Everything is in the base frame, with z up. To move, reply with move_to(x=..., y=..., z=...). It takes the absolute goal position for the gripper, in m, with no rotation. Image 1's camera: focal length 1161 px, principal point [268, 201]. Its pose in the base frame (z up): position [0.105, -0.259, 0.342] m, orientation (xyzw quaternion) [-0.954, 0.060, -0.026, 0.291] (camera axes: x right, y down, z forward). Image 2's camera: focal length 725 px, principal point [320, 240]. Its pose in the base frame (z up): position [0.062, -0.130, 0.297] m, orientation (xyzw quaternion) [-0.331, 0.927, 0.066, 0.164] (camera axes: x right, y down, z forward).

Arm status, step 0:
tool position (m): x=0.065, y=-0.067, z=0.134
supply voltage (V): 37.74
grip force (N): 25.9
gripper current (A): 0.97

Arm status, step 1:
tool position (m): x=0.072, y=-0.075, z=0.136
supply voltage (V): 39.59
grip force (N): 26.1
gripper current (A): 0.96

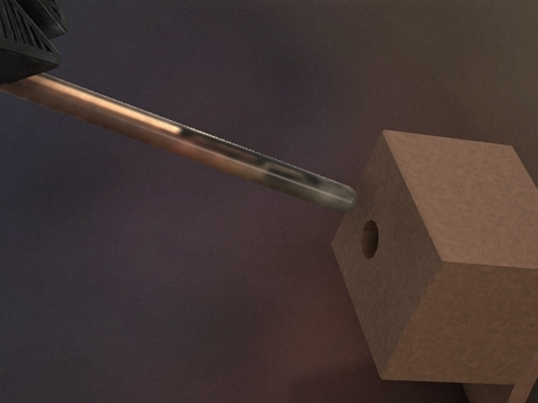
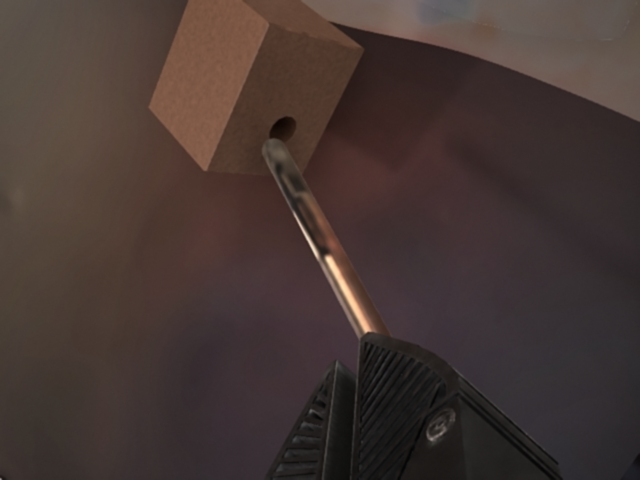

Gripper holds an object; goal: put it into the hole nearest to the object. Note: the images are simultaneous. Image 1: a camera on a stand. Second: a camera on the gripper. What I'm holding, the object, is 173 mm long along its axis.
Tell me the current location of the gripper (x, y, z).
x=0.072, y=-0.075, z=0.136
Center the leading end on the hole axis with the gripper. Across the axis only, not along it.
move_to(x=0.068, y=-0.079, z=0.126)
